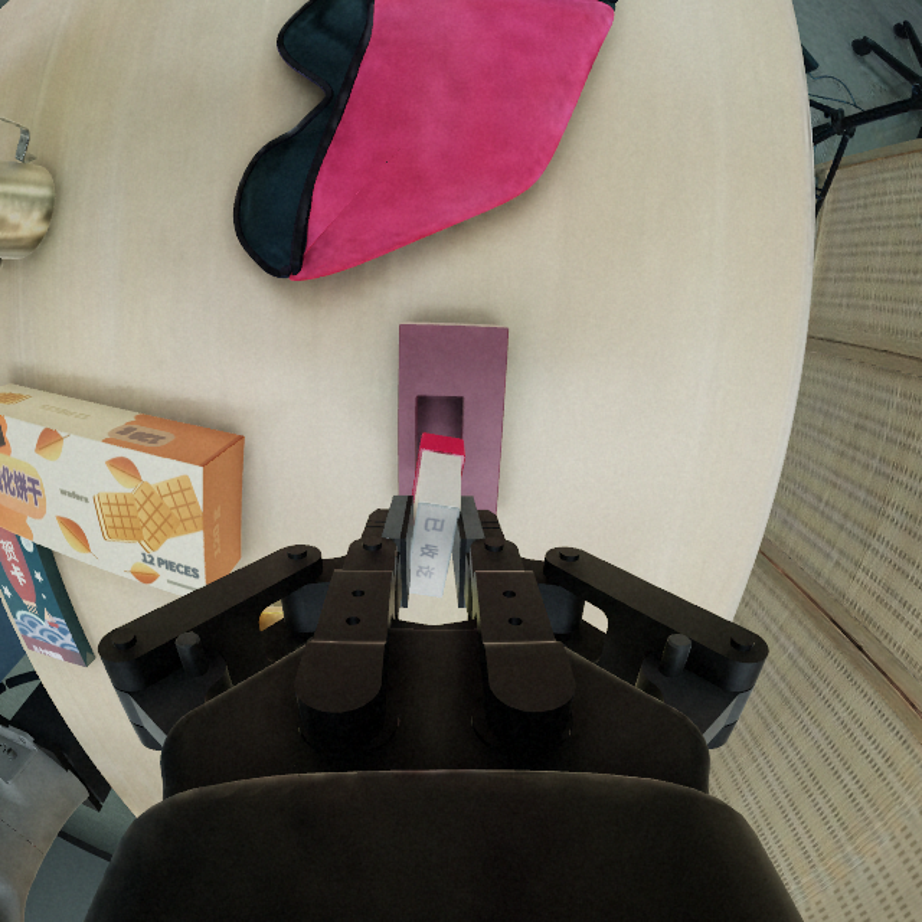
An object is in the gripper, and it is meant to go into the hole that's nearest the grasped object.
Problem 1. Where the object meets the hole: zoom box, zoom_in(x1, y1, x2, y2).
zoom_in(340, 340, 620, 620)
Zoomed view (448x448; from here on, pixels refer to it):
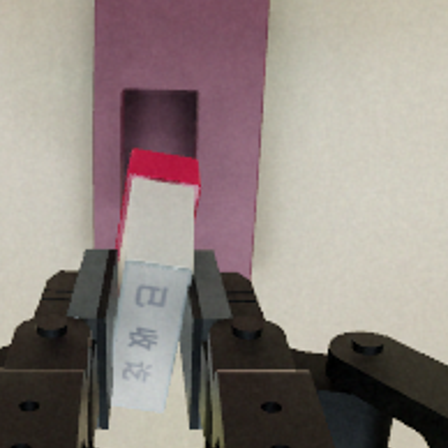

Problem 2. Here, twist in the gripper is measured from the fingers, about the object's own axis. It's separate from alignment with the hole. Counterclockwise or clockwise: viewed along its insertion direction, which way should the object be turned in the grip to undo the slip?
It should be turned counterclockwise in the grip.

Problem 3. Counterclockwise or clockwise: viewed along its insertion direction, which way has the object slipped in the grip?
It has slipped clockwise in the grip.

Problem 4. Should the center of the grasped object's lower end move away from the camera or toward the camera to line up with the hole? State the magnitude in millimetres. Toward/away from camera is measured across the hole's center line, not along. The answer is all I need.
7.2 mm toward

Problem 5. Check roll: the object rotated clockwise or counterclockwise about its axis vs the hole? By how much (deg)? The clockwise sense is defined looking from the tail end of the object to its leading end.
8.4 degrees clockwise

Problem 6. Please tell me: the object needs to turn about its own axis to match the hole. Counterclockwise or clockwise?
Counterclockwise

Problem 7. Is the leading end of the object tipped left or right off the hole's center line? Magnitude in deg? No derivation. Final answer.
0.2 degrees right

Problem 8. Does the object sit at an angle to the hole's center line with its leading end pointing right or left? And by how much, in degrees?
0.2 degrees right
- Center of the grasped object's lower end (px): (153, 220)
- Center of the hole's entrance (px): (158, 159)
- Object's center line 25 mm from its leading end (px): (151, 257)
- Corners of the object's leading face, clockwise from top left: (132, 147), (199, 159), (173, 287), (111, 277)
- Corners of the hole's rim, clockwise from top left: (121, 88), (199, 90), (193, 226), (119, 224)
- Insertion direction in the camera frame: [-0.03, -0.33, 0.94]
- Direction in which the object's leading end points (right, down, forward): [-0.03, -0.32, 0.95]
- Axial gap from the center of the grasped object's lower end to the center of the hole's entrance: 33.3 mm
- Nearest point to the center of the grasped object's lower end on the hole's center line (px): (156, 195)
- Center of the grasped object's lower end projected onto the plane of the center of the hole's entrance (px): (155, 181)
